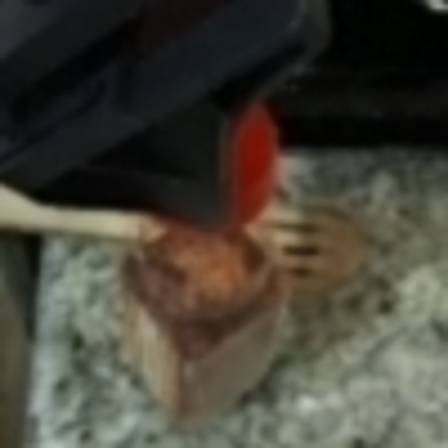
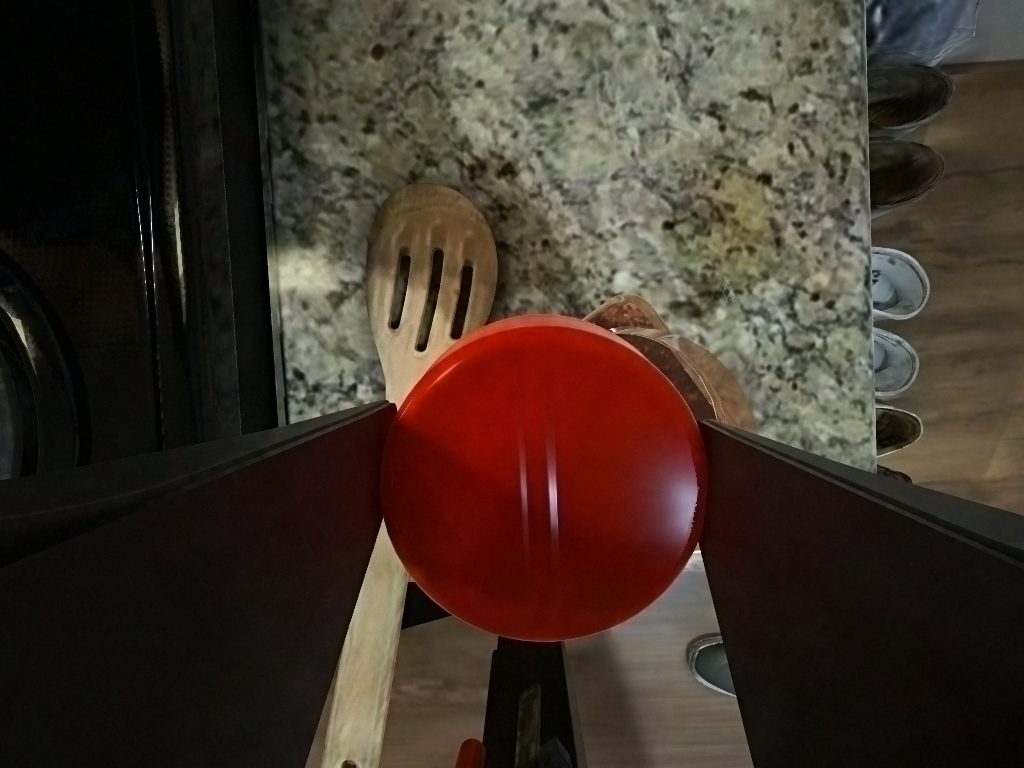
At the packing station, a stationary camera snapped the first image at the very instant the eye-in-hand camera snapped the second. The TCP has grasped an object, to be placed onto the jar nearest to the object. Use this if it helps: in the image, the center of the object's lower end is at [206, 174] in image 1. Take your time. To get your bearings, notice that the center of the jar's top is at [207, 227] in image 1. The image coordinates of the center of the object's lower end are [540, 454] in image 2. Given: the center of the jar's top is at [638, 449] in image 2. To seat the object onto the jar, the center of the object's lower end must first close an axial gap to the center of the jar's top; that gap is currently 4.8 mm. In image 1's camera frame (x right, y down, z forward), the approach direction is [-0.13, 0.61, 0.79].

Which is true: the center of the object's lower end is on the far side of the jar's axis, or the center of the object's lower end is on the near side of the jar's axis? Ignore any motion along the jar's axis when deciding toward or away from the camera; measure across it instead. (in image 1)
far side
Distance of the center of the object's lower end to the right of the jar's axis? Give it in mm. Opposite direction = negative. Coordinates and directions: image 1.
-2
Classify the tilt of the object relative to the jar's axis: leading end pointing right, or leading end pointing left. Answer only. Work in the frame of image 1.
right
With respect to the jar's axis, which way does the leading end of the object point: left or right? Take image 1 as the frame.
right
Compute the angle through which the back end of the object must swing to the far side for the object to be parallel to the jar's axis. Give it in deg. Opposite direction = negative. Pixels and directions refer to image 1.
0.5
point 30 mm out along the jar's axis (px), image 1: [210, 182]
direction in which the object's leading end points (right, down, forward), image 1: [0.02, 0.60, 0.80]
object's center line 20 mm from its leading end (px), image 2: [543, 491]
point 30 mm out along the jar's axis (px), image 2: [676, 478]
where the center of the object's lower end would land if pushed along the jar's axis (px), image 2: [539, 451]
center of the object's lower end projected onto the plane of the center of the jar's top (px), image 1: [206, 181]
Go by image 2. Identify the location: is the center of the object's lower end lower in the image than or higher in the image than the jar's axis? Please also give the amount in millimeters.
0 mm
